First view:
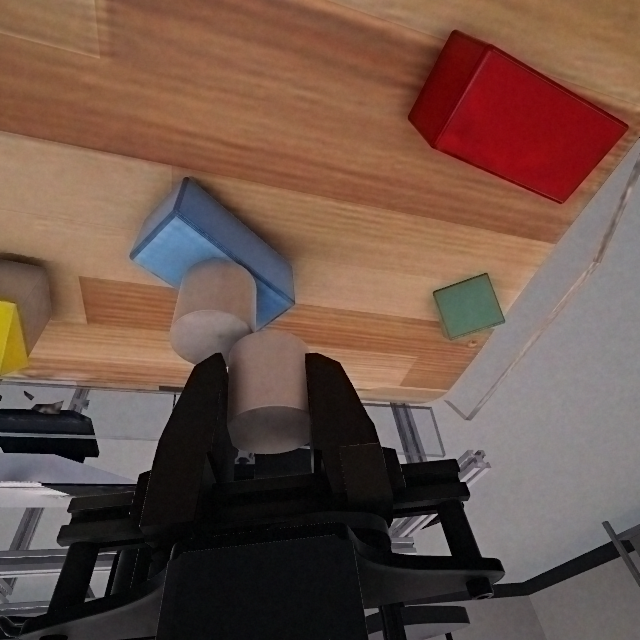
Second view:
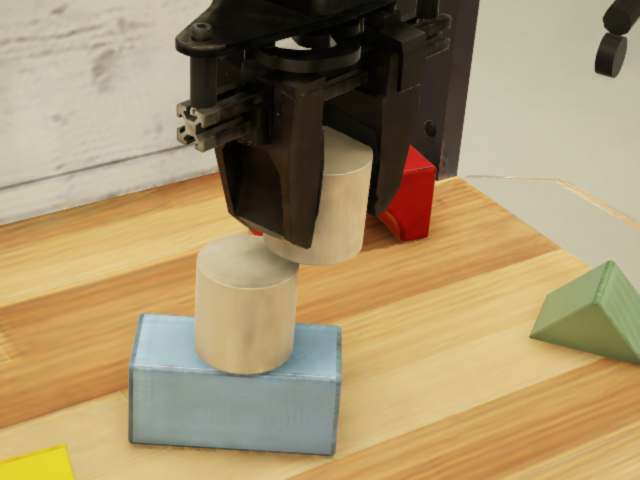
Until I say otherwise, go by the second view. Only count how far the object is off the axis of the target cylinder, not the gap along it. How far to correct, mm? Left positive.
17.7 mm
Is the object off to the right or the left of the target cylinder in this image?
The right
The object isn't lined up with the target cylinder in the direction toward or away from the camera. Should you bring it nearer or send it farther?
Nearer
